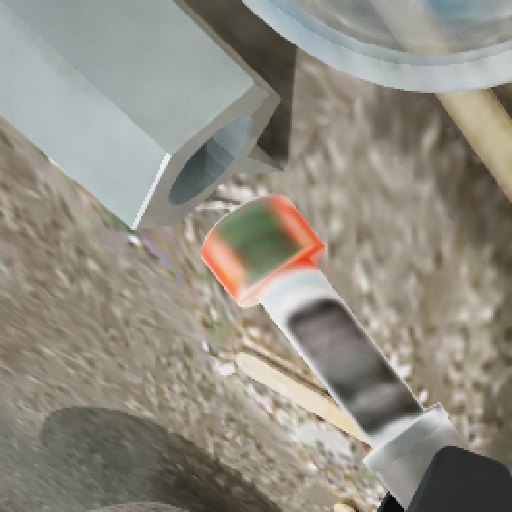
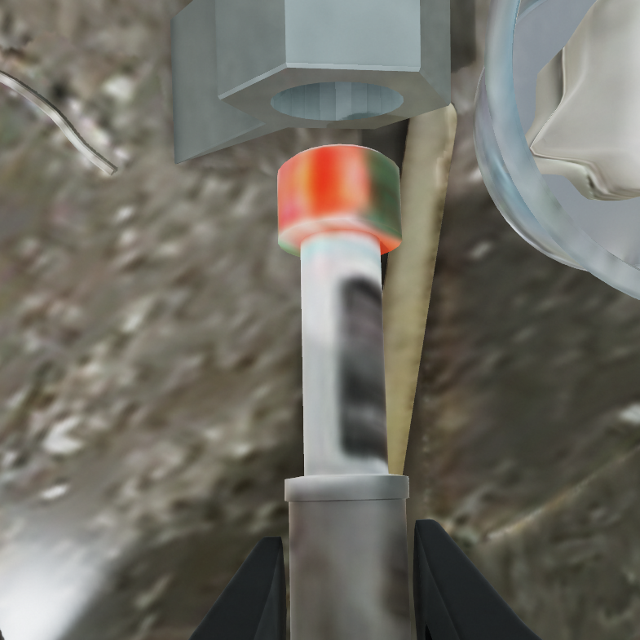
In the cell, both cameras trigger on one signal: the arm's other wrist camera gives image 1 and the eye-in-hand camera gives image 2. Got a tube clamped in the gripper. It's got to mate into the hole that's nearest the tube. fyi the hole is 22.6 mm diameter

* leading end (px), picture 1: (242, 223)
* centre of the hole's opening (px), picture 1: (212, 161)
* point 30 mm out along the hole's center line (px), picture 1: (329, 271)
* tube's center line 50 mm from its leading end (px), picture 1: (400, 430)
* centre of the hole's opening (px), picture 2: (336, 102)
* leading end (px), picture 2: (338, 168)
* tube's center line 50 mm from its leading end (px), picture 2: (346, 477)
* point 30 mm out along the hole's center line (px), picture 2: (339, 278)
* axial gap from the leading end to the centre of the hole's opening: 12.3 mm
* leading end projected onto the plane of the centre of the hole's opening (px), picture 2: (337, 91)
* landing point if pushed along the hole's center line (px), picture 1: (190, 175)
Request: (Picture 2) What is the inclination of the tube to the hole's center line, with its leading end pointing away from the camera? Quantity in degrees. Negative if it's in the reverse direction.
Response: 14
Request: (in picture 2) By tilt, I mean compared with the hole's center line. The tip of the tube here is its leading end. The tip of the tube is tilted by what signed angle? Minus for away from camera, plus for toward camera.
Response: -14°
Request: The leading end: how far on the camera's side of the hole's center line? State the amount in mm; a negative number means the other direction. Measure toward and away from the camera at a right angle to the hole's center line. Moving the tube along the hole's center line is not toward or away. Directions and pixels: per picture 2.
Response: 6.2
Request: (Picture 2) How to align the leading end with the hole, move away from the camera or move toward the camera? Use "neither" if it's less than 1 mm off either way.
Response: away
